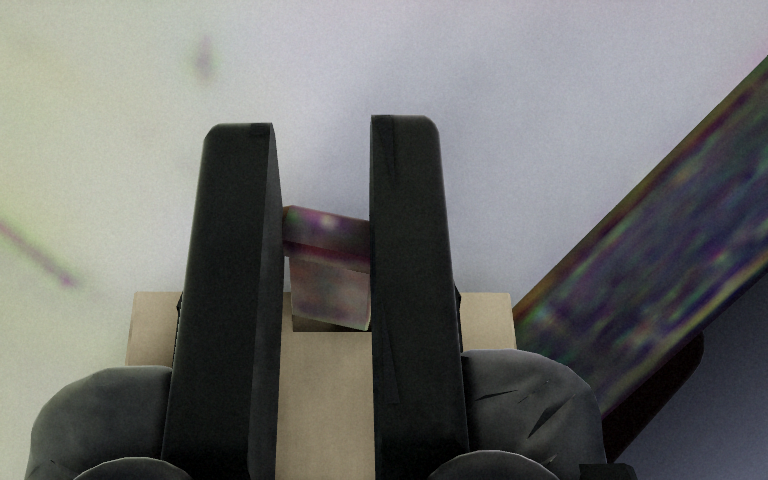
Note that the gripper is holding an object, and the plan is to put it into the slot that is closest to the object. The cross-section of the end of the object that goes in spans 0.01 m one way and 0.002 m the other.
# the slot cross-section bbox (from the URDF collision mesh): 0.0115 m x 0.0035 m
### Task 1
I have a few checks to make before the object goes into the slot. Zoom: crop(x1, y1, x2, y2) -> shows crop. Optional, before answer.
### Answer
crop(240, 150, 430, 340)
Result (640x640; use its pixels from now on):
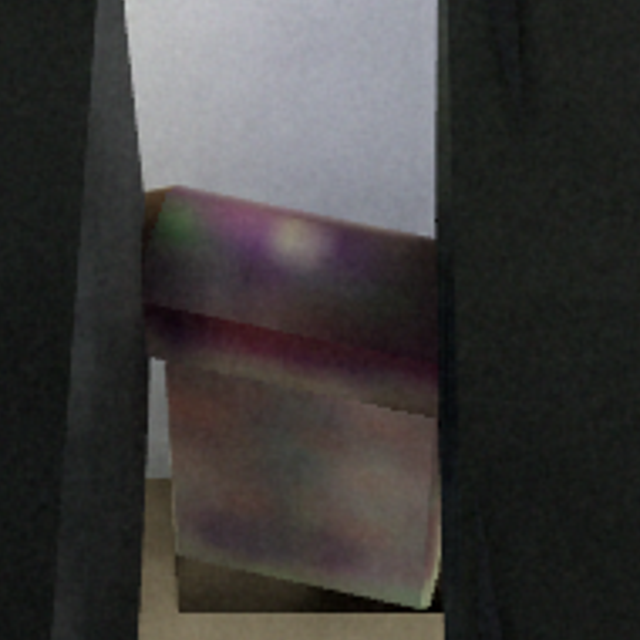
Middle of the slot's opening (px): [323, 573]
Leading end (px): [305, 565]
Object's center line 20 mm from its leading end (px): [307, 255]
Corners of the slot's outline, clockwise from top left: [174, 533], [470, 533], [473, 613], [172, 613]
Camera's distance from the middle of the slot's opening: 11.9 cm
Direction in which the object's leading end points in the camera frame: [-0.05, 0.58, 0.81]
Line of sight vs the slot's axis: 28 deg
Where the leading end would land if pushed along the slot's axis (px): [305, 576]
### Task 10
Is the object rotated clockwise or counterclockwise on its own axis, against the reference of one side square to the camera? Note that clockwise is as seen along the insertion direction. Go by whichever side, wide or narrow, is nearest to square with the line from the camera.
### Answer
Clockwise
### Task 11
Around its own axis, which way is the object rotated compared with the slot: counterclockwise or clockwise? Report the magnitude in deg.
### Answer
Clockwise, 15 deg
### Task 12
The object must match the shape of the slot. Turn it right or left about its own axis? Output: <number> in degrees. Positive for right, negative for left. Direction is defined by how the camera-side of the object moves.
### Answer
15
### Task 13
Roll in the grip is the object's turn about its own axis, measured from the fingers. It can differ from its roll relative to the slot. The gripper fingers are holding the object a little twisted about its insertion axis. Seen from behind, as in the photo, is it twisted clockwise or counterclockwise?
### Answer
Clockwise
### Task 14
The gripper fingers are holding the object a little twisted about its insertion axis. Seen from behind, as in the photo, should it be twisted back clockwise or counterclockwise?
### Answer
Counterclockwise
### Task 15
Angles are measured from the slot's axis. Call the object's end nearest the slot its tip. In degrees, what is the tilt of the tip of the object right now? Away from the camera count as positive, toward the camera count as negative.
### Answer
-2°
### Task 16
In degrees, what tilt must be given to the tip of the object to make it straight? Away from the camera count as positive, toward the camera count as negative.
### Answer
+2°
